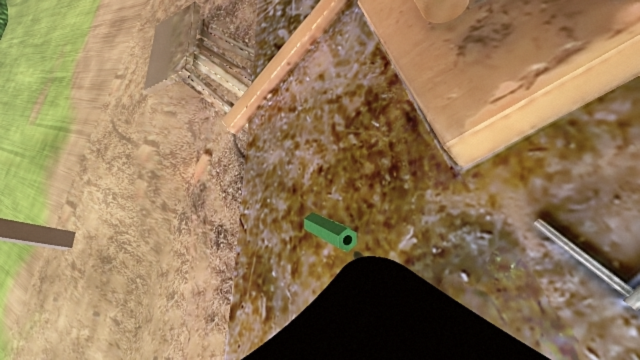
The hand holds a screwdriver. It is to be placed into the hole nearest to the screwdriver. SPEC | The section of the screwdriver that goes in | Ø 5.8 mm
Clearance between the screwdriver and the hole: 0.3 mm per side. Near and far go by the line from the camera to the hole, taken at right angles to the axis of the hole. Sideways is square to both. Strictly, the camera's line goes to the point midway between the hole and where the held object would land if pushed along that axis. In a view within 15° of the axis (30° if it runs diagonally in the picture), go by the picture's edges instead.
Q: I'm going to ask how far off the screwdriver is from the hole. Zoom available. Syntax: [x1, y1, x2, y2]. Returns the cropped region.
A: [310, 210, 410, 310]
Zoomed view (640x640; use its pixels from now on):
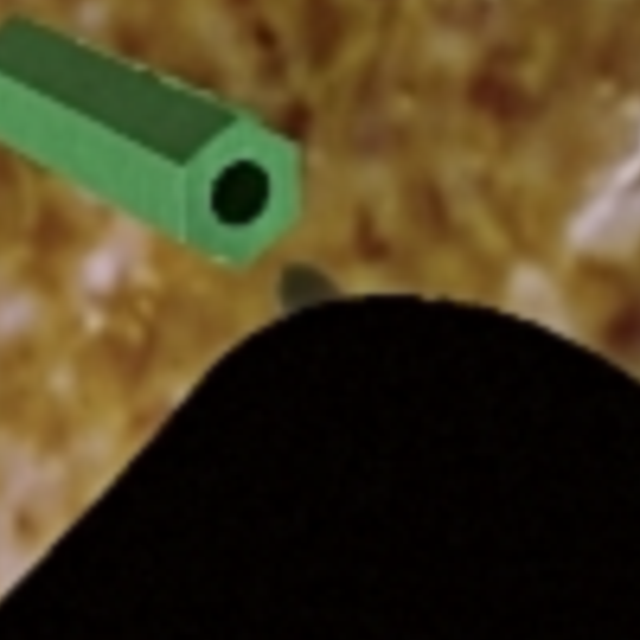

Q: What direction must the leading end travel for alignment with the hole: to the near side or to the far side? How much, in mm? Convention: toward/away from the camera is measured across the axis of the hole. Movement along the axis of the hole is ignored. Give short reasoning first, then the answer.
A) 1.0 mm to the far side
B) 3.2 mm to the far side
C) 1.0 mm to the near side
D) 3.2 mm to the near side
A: Leading end at (287, 269), hole at (240, 193)
Gap along the axis ≈ 7.1 mm
Pushed straight in, it lands at (245, 246)
Its miss has a component of 28.2 px to the far side
Scale that way ≈ 8.91 px/mm
Offset = 28.2 / 8.91 = 3.2 mm
So: D

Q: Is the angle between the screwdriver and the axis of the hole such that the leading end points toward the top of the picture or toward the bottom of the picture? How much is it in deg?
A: 8° up

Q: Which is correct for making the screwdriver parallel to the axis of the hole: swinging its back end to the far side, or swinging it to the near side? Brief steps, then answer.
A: Leading end at (287, 269)
10 mm back along its center line: (311, 302)
If it were straight, that would be at (350, 304)
The difference has a component of 30.8 px to the near side
At about 9.28 px/mm, that's 30.8 / 9.28 = 3.3 mm
Its back end leans asin(3.3 / 10) = 19° that way, so its leading end points to the far side
So: far side

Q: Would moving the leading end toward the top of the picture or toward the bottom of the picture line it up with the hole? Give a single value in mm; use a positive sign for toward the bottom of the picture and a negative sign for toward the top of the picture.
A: -4.1
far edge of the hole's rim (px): (266, 206)
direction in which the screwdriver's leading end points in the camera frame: [-0.11, -0.10, 0.99]
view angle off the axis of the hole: 36°
